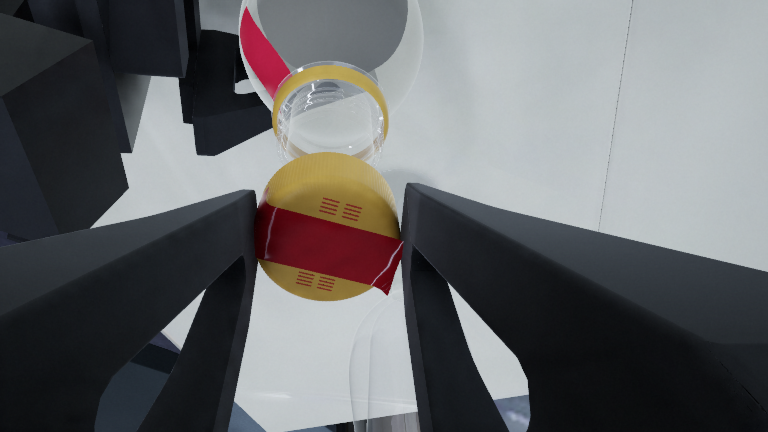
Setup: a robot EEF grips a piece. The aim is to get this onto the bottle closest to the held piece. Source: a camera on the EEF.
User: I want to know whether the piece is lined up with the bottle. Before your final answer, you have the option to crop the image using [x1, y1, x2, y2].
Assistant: [220, 60, 460, 300]
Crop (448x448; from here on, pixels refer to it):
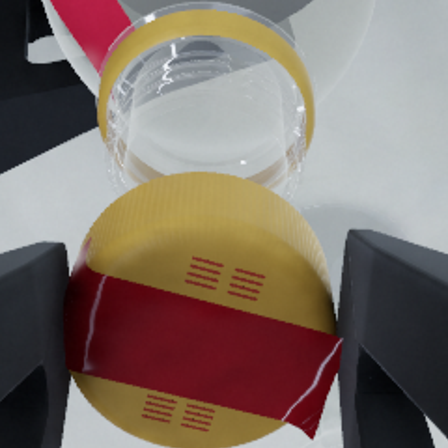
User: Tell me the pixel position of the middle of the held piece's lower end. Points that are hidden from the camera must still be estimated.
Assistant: (203, 289)
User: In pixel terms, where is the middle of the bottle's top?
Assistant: (206, 175)
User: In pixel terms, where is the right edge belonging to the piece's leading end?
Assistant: (328, 294)
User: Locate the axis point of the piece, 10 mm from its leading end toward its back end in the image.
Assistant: (201, 334)
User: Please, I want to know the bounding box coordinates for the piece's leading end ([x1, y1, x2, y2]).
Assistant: [74, 171, 328, 393]
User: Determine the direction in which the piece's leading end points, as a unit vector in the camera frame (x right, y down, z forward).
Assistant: [-0.08, -0.48, 0.87]
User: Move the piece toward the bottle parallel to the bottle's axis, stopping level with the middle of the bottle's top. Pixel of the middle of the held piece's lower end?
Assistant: (207, 177)
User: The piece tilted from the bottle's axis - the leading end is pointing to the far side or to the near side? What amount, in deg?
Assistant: 17° to the far side
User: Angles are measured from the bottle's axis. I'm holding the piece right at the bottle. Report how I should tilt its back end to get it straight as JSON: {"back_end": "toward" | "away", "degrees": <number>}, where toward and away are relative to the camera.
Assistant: {"back_end": "away", "degrees": 17}
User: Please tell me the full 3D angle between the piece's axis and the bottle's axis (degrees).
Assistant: 17
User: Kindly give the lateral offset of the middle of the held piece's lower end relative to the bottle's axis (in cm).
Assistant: 0.0
